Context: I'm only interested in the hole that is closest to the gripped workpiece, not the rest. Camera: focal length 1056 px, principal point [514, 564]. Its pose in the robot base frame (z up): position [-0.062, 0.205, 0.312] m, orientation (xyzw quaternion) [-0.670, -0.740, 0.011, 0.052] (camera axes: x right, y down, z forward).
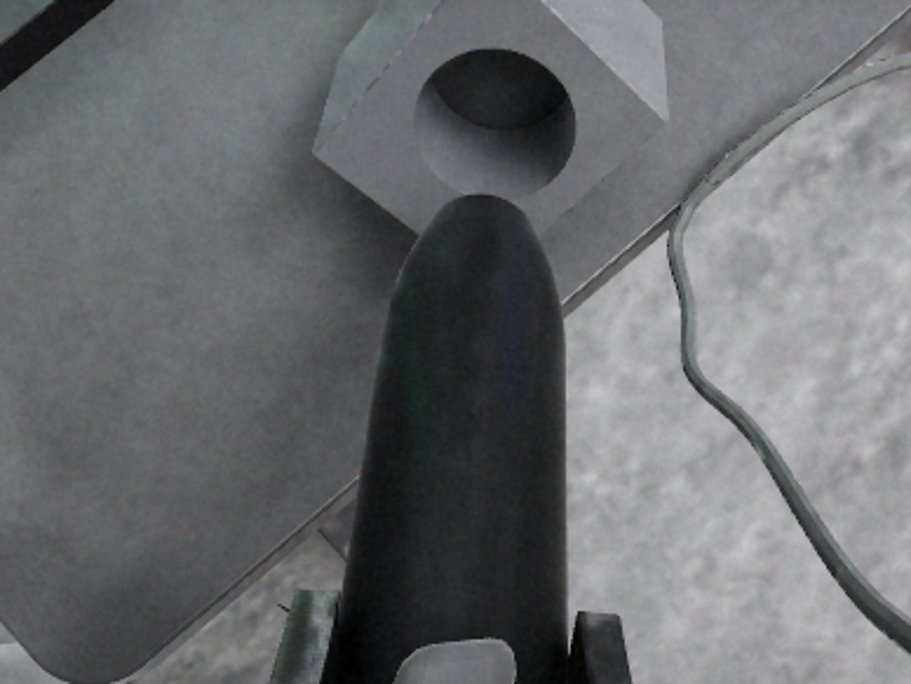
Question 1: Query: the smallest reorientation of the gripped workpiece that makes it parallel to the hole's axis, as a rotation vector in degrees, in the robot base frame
[1, 0, -1]
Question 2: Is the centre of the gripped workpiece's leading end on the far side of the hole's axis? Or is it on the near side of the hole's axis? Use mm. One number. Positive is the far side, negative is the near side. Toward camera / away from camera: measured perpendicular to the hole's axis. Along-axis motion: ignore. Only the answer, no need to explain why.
+10.5
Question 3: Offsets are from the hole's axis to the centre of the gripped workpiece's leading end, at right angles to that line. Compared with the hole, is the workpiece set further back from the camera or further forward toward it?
Further back
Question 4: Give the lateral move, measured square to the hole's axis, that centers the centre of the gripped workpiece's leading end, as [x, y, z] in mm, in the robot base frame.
[-5.5, 0.4, 8.9]
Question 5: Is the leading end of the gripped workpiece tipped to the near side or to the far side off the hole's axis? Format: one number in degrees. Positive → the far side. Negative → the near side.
0
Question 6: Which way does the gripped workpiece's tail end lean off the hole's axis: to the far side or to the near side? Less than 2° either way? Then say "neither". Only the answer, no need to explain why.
neither
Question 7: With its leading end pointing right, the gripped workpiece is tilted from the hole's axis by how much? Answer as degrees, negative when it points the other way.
-1
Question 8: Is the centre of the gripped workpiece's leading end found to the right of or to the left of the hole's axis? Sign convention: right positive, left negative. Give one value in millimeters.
-0.2
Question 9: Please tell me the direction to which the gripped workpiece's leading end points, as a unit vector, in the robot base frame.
[-0.85, -0.02, -0.53]
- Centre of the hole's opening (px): [494, 129]
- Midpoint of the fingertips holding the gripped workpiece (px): [451, 645]
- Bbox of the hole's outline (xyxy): [413, 48, 576, 200]
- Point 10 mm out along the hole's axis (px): [492, 152]
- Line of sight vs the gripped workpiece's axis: 36°
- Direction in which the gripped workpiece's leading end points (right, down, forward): [0.03, -0.80, 0.60]
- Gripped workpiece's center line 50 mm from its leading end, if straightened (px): [465, 388]
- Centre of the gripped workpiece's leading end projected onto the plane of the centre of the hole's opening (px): [489, 168]
